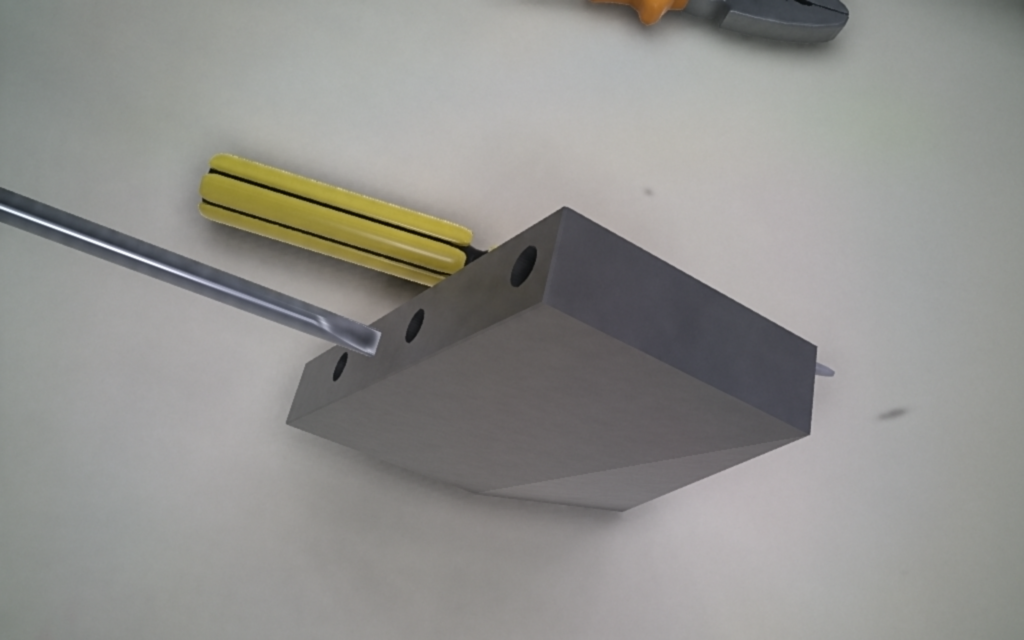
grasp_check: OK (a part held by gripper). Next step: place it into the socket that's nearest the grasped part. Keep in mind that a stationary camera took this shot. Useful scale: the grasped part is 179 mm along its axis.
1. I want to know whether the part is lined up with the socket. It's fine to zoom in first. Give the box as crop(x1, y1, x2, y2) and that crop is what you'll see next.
crop(160, 190, 460, 490)
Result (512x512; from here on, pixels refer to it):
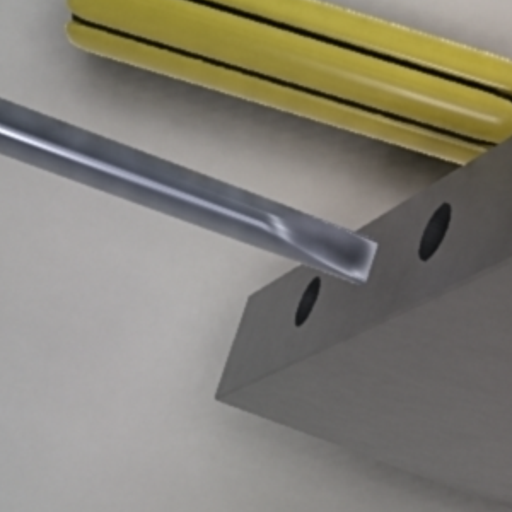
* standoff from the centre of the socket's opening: 4.9 mm
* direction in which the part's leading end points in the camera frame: [0.88, 0.35, 0.32]
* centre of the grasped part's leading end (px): [370, 263]
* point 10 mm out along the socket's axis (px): [348, 193]

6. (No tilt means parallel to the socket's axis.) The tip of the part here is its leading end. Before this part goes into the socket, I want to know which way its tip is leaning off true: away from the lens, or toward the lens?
Toward the lens

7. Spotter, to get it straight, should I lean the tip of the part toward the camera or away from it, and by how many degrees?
Away from the camera, 6°
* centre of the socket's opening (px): [434, 231]
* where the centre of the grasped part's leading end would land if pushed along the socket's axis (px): [412, 281]

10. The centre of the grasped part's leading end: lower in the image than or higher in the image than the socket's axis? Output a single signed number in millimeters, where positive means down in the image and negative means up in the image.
5.6

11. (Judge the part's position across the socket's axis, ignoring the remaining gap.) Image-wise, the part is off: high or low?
Low
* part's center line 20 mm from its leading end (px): [180, 192]
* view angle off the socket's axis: 71°

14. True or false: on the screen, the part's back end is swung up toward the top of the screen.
False
